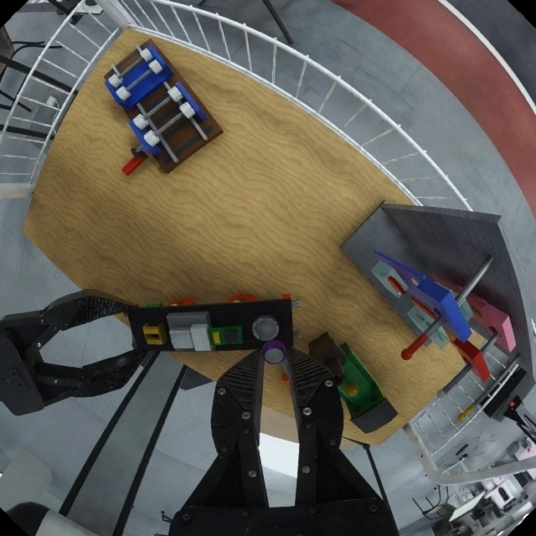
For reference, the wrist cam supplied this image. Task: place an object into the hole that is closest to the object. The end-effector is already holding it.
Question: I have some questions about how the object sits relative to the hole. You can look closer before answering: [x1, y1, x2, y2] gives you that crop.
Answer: [220, 290, 320, 390]
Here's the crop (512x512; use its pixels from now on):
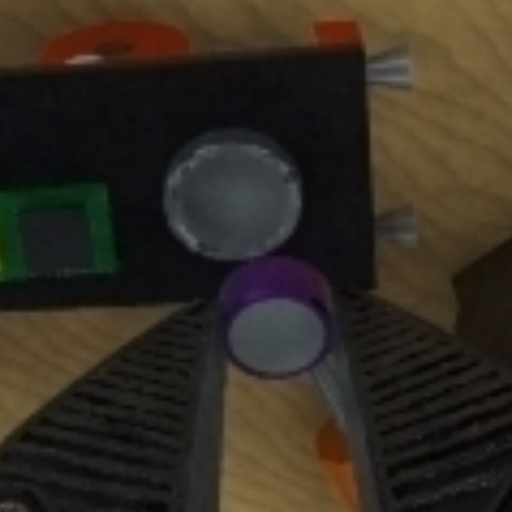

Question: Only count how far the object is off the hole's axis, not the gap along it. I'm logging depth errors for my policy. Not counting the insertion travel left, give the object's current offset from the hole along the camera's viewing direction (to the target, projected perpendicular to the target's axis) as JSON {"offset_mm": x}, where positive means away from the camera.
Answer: {"offset_mm": 9}

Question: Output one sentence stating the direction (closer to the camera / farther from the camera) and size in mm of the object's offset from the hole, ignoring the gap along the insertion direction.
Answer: The object is 9 mm farther from the camera.

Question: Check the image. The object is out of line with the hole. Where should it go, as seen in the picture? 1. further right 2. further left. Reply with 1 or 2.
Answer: 2

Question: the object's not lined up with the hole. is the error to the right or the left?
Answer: to the right

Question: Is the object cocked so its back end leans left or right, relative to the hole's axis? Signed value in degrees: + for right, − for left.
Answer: 0

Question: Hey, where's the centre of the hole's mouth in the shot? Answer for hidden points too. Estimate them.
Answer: (232, 204)

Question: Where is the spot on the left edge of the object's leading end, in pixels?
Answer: (218, 301)

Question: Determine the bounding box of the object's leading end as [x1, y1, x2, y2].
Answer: [218, 254, 331, 343]

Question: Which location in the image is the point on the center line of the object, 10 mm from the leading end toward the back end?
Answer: (276, 337)

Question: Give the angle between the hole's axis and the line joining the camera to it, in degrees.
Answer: 30

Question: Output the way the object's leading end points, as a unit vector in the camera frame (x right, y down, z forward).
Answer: [-0.01, -0.29, 0.96]

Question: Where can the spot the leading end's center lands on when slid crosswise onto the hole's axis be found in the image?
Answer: (232, 252)

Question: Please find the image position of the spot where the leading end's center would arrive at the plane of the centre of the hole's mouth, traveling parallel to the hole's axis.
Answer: (272, 249)
